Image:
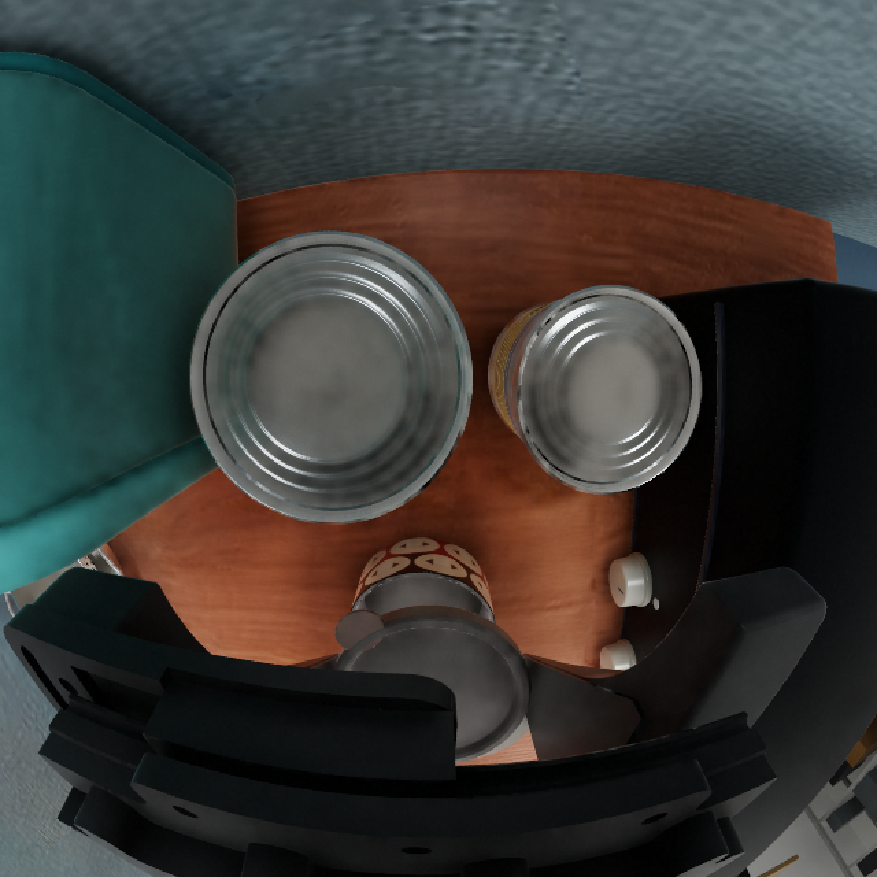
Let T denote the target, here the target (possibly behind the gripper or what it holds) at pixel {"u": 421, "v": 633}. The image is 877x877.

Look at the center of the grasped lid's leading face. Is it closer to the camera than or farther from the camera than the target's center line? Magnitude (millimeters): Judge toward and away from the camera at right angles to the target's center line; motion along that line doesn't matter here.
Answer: 5.0 mm closer
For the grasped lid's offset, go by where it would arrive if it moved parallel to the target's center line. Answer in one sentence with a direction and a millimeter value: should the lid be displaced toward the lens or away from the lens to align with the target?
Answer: It should be displaced 5.0 mm away from the lens.
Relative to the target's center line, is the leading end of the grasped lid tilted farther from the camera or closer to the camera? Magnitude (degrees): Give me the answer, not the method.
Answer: 9° farther
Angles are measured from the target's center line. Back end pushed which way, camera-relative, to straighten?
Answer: Away from the camera.
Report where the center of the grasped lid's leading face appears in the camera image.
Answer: (431, 686)
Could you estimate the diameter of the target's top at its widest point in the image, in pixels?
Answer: 148
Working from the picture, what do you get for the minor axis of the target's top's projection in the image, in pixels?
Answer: 111
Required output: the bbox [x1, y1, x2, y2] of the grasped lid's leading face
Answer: [335, 604, 527, 750]
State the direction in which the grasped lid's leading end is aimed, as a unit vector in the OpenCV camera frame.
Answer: [0.00, -0.06, 1.00]
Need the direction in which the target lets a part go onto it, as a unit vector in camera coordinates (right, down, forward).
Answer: [-0.01, -0.22, 0.97]
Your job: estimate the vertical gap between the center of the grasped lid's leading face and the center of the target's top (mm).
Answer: 36.5
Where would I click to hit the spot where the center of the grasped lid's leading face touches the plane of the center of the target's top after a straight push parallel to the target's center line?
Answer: (431, 624)
